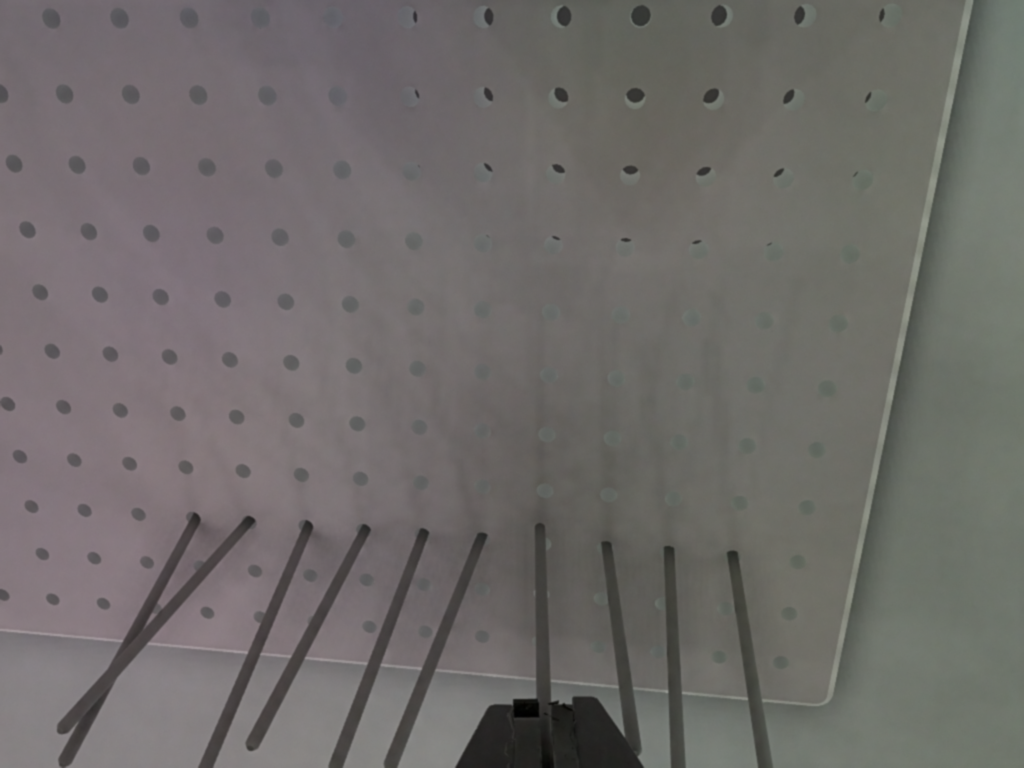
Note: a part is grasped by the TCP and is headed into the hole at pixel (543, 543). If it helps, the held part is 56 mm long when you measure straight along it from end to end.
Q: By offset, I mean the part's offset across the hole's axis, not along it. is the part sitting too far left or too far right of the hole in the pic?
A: too far left
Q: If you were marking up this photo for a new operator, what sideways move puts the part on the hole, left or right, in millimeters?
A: Right, 1.1 mm
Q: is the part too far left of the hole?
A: yes
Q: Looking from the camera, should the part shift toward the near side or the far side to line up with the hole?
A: Far side
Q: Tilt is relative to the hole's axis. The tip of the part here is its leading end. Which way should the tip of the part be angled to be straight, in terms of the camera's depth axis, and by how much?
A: Toward the camera, 6°
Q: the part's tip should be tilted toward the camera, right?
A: yes
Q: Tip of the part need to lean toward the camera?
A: Yes
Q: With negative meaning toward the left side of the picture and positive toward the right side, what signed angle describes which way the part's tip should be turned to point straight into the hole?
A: +6°
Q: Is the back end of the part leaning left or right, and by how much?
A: Right, 6°
